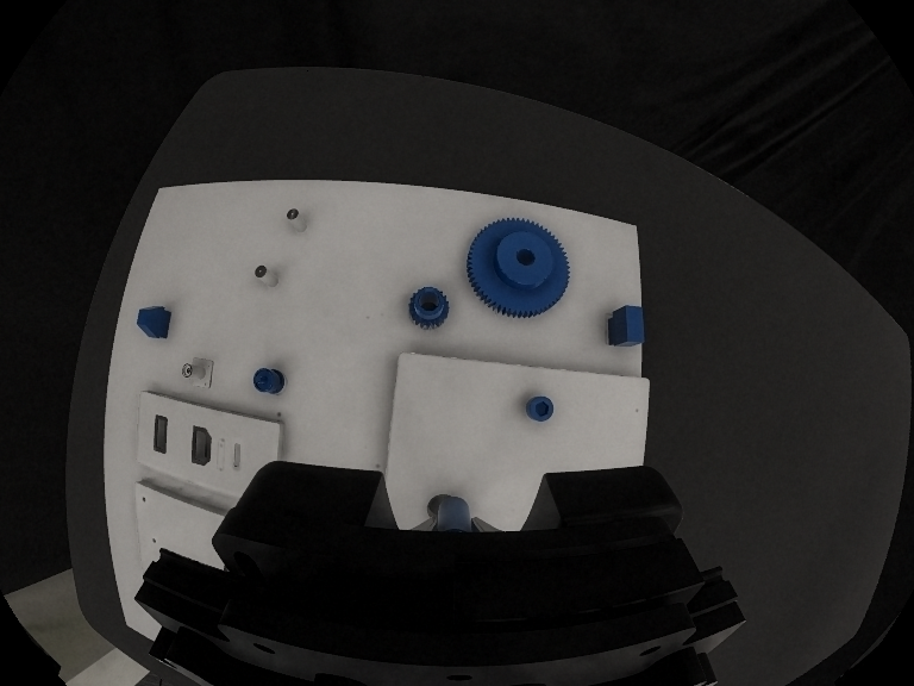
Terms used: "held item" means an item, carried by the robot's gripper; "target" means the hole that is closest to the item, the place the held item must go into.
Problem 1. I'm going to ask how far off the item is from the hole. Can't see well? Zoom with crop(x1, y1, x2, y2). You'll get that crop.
crop(410, 440, 530, 560)
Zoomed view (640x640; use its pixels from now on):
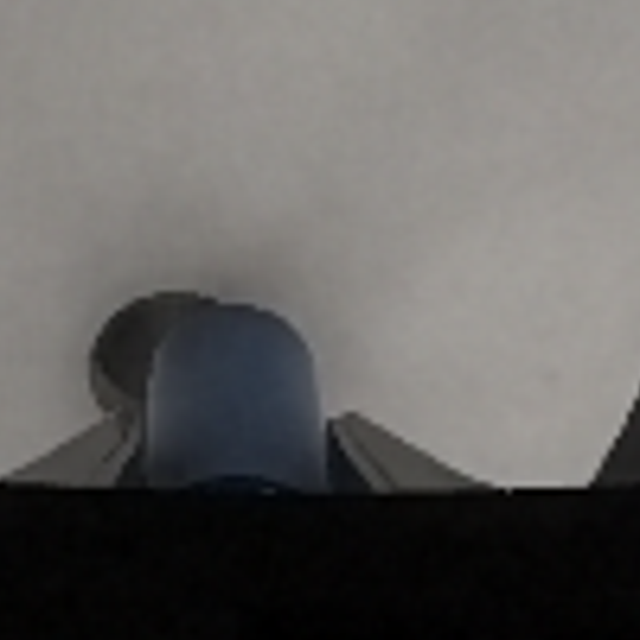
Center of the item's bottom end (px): (233, 377)
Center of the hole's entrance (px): (174, 370)
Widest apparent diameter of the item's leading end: 165 px
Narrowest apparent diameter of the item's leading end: 148 px
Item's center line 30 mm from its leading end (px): (235, 482)
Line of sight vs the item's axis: 18°
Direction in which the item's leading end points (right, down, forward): [-0.01, 0.16, 0.99]
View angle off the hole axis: 17°
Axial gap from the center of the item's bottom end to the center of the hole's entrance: 2 mm

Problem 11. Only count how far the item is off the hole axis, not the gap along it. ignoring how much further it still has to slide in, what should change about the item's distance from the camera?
make it closer
